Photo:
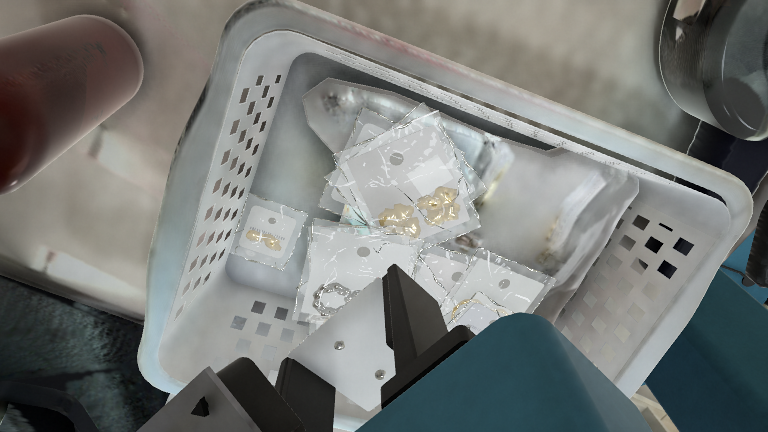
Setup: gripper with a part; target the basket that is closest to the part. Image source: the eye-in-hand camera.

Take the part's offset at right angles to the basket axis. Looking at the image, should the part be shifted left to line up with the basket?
No
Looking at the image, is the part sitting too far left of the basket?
Yes
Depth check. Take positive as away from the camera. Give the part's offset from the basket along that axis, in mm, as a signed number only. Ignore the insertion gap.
-15.7
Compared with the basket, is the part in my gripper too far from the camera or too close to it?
It's too close to the camera.
